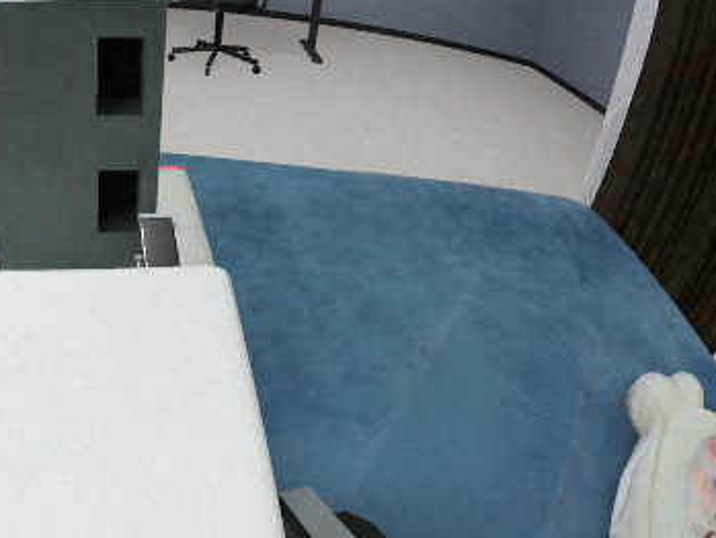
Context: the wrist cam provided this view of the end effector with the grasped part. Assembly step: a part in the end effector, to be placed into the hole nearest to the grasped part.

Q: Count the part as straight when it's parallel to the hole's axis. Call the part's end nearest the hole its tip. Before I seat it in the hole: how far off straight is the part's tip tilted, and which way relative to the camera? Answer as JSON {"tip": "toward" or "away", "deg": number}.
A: {"tip": "toward", "deg": 14}
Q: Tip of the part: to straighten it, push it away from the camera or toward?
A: Away
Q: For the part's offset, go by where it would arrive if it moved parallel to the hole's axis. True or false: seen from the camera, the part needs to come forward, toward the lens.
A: False
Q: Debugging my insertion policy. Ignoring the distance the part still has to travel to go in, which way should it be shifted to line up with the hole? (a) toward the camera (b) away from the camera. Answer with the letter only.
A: b
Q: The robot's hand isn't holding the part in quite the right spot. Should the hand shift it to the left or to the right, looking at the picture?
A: It should shift it to the left.
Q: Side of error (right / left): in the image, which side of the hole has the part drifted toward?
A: Right
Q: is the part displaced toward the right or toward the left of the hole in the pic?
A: toward the right
